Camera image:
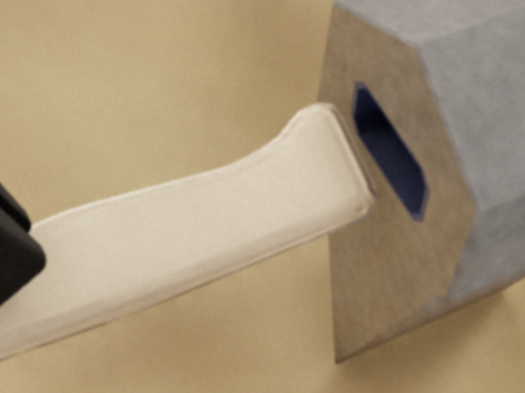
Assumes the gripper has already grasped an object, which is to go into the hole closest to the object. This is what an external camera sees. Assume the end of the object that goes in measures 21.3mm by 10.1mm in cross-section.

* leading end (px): [356, 156]
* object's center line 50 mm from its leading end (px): [80, 261]
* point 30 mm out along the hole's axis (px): [233, 210]
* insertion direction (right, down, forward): [0.86, -0.33, 0.38]
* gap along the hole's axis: 5.4 mm
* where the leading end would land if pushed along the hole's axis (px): [382, 146]
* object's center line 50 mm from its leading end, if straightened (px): [83, 259]
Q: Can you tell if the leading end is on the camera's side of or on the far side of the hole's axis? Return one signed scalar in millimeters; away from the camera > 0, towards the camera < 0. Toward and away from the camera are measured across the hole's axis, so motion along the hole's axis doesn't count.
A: 1.7
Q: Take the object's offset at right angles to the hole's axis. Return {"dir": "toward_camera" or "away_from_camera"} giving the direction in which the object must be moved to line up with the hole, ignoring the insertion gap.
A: {"dir": "toward_camera"}
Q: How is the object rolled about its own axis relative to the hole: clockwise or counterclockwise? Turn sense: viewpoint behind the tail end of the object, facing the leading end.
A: clockwise
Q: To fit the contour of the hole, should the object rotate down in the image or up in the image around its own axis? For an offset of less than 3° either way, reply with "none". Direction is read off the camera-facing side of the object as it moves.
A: up
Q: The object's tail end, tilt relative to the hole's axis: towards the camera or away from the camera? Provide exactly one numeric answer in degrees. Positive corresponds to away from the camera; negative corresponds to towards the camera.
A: 4
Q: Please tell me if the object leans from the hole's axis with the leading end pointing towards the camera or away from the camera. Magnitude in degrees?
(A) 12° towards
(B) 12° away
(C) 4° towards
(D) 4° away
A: C
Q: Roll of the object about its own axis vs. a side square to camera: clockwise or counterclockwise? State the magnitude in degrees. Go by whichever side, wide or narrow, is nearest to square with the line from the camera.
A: counterclockwise, 14°
